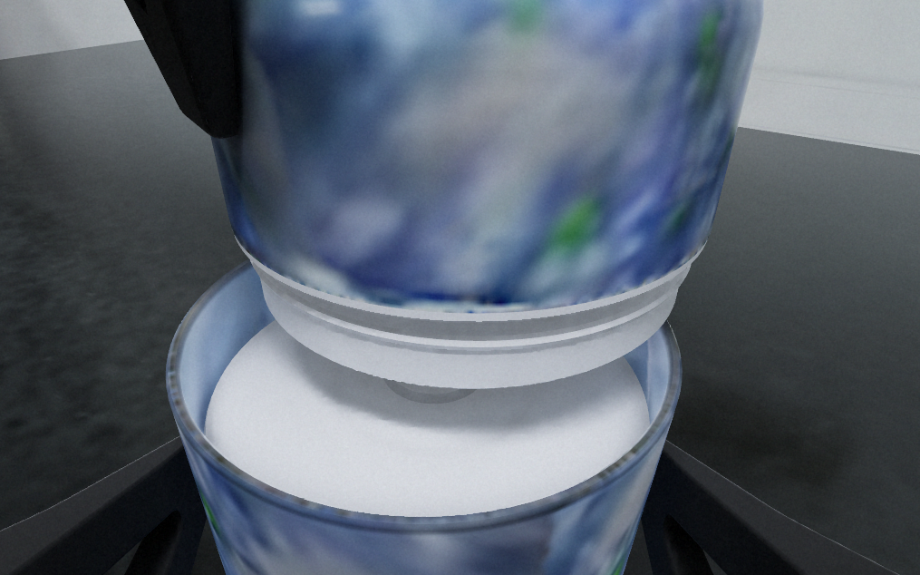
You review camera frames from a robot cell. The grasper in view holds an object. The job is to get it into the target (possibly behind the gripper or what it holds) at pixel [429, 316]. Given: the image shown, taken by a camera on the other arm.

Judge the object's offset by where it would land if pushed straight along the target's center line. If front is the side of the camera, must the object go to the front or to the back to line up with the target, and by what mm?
To the front, 18.3 mm.

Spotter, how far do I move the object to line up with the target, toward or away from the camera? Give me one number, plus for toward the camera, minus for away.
+18.3 mm

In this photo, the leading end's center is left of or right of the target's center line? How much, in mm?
right, 7.3 mm

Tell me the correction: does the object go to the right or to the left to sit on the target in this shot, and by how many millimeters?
To the left, 7.3 millimeters

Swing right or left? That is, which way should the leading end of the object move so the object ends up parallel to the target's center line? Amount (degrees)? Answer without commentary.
left, 1°

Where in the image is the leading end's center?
[468, 257]

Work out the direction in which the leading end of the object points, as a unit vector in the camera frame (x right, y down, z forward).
[0.00, 0.85, 0.52]

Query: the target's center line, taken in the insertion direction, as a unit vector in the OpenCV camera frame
[-0.02, 0.85, 0.52]

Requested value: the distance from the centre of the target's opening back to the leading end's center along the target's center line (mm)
2.5 mm

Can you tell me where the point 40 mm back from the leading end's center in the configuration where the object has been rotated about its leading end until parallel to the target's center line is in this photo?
[476, 51]

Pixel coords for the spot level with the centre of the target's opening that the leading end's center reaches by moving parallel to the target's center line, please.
[468, 267]
